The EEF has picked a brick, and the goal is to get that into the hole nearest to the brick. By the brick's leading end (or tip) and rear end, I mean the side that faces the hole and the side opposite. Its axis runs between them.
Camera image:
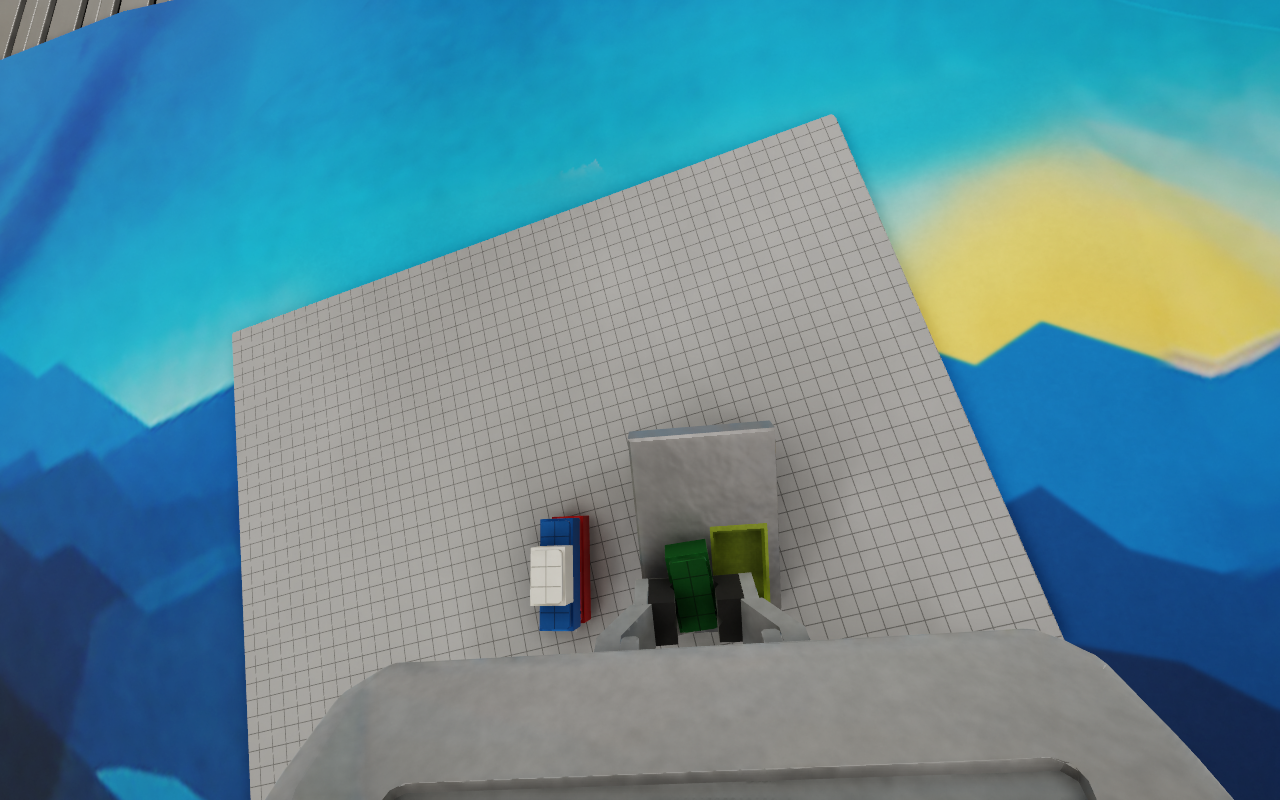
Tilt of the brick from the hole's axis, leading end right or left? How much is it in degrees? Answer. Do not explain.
0 degrees
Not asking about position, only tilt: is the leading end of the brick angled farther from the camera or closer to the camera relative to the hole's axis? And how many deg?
0 degrees
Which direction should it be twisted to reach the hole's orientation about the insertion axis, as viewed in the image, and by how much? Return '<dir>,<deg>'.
clockwise,6
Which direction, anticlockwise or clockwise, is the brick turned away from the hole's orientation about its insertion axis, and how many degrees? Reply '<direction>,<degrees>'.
anticlockwise,6
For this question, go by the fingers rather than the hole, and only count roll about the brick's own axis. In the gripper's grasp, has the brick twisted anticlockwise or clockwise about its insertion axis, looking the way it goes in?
Anticlockwise
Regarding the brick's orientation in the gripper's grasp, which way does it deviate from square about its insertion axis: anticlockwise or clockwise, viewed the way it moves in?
Anticlockwise
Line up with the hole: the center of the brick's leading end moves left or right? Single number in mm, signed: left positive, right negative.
-19
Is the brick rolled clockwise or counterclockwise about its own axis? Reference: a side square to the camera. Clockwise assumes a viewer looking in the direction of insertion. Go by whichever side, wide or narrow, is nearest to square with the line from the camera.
Counterclockwise
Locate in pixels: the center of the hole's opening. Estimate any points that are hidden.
(740, 571)
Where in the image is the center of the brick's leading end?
(691, 578)
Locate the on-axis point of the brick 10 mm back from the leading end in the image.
(693, 594)
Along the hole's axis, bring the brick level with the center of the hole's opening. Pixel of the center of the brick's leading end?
(691, 576)
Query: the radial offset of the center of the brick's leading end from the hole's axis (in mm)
19 mm
